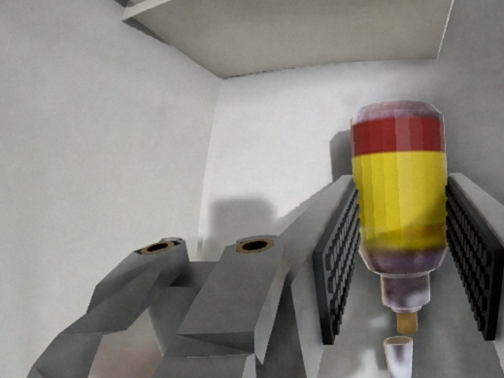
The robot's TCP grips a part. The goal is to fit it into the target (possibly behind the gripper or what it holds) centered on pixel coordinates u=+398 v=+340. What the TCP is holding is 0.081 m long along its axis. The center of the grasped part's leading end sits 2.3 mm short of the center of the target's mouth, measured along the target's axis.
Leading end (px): x=407, y=330
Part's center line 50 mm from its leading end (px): x=401, y=194
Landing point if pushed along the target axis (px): x=407, y=336
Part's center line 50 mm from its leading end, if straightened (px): x=399, y=195

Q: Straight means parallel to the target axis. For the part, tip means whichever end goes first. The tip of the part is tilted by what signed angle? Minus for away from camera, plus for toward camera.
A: -7°

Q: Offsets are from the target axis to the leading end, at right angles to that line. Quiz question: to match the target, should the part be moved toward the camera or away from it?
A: Toward it

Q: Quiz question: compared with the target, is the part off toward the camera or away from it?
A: Away from it
